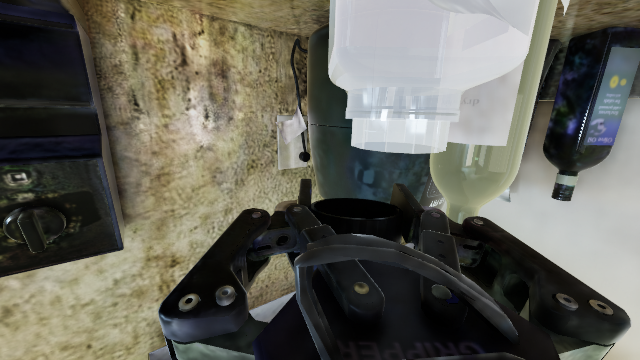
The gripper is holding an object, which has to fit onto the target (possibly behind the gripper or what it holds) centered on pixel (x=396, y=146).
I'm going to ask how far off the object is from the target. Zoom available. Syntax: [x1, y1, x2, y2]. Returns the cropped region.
[230, 70, 520, 360]
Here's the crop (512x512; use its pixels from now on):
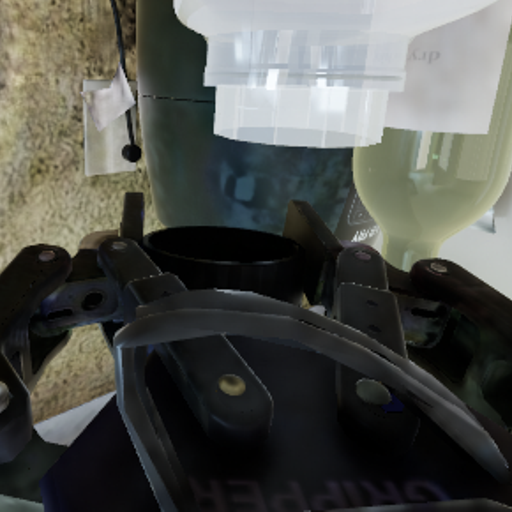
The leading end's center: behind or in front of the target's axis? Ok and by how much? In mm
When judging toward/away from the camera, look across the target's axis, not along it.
Can't tell exactly from this view: probably between 14 mm in front and 3 mm behind. I'd look again from closer, or from another side.
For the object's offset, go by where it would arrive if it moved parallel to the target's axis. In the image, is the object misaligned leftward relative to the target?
Yes
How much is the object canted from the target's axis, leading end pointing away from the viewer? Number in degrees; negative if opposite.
+7.4
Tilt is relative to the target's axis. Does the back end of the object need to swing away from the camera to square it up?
Yes
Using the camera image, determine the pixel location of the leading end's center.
(221, 241)
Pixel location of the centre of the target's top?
(293, 135)
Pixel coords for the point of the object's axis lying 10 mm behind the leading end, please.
(220, 270)
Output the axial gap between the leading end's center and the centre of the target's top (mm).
38
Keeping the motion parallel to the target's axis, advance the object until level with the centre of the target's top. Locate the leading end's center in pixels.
(228, 131)
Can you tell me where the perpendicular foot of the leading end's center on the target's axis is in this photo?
(281, 248)
